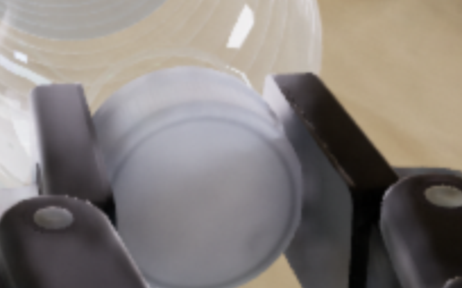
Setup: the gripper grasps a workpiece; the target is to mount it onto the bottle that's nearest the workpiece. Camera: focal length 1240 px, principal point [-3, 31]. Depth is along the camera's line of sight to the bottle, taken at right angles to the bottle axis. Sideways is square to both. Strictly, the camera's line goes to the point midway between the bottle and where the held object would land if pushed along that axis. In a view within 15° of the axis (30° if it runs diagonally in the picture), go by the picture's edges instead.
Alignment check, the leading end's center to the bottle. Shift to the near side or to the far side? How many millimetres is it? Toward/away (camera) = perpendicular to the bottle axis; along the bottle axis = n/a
0 mm
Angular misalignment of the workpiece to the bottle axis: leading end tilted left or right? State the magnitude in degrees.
1 degree left
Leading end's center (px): [180, 166]
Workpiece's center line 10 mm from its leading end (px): [195, 199]
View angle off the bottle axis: 26 degrees
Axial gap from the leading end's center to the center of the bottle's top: 8 mm
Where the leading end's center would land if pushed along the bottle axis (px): [170, 142]
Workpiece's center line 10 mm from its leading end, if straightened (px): [195, 200]
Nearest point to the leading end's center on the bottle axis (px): [180, 167]
